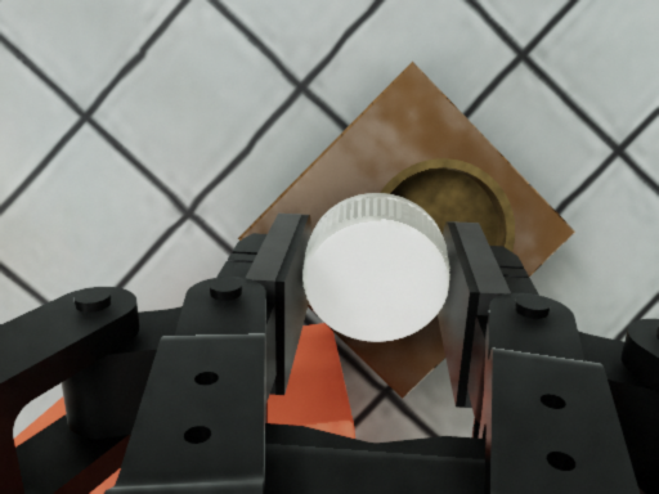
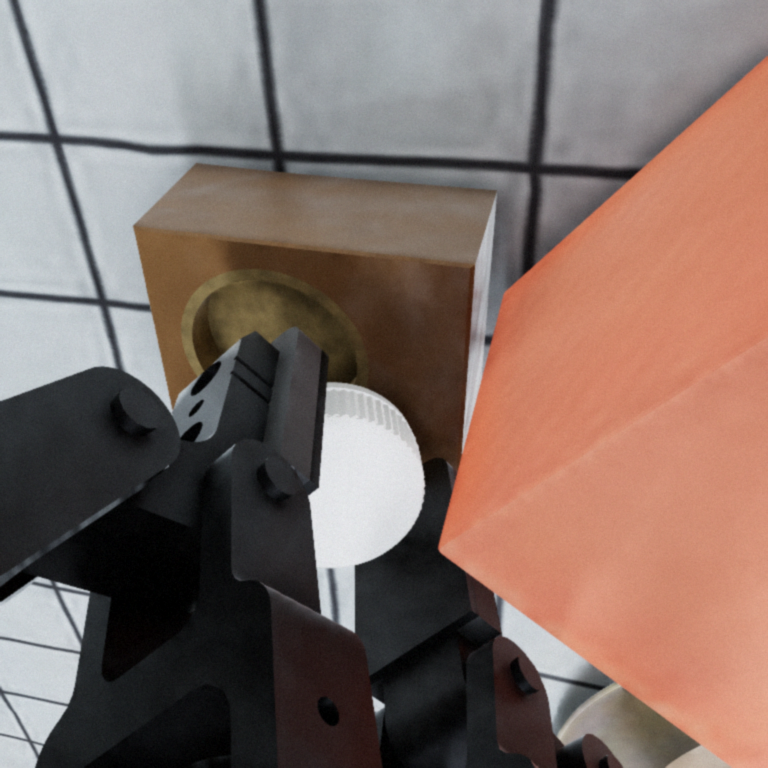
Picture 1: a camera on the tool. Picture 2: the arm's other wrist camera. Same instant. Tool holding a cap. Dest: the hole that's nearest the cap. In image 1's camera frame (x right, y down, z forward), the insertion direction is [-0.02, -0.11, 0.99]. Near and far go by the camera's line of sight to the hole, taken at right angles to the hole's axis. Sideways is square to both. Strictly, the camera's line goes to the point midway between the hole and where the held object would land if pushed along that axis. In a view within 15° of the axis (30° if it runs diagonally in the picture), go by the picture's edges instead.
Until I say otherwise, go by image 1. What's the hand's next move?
Tilt the cap's tail end 5° right and 21° toward the top of the picture, pivoting on its leading end. Move the cap 1.67 cm right and 0.34 cm toward the top of the picture. Then push it straight in.

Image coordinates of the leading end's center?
x=376, y=255

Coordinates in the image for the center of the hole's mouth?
x=441, y=233

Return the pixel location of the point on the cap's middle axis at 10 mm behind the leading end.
x=375, y=278

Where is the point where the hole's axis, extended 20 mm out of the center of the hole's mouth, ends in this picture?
x=460, y=242

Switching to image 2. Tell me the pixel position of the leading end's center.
x=330, y=457

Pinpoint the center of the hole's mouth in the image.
x=273, y=355

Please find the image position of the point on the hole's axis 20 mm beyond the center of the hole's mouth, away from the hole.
x=232, y=427

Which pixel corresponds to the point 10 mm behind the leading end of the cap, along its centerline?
x=333, y=491

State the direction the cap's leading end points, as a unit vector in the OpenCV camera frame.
[-0.10, -0.46, 0.88]

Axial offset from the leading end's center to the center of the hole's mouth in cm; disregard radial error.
1.38 cm

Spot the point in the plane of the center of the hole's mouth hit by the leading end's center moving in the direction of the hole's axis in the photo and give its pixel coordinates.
x=351, y=407

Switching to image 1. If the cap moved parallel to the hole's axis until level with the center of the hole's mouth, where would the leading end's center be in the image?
x=370, y=247
